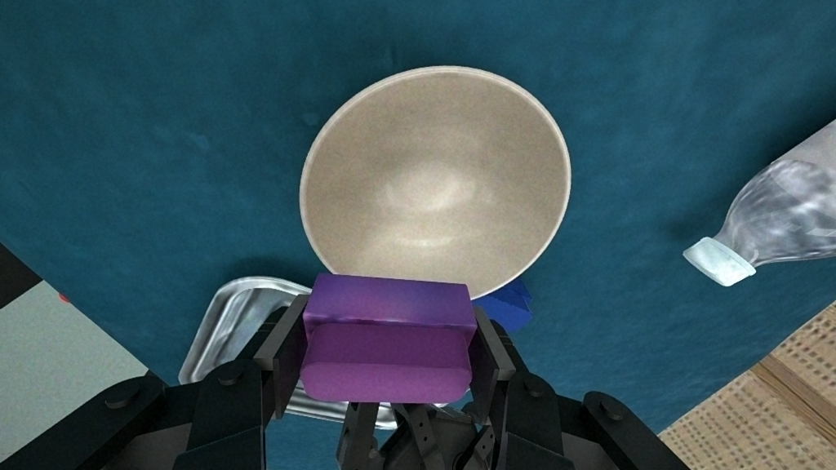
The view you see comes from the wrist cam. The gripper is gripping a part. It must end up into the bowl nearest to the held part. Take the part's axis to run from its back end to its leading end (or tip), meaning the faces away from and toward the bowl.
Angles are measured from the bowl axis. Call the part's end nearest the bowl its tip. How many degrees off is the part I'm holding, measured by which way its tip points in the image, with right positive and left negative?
4°
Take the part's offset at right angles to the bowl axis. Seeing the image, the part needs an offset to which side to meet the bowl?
The right
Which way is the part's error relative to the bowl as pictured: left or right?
Left
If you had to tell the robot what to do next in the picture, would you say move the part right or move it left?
I'd say move it right.
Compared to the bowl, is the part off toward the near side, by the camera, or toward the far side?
Toward the far side, 26 mm.
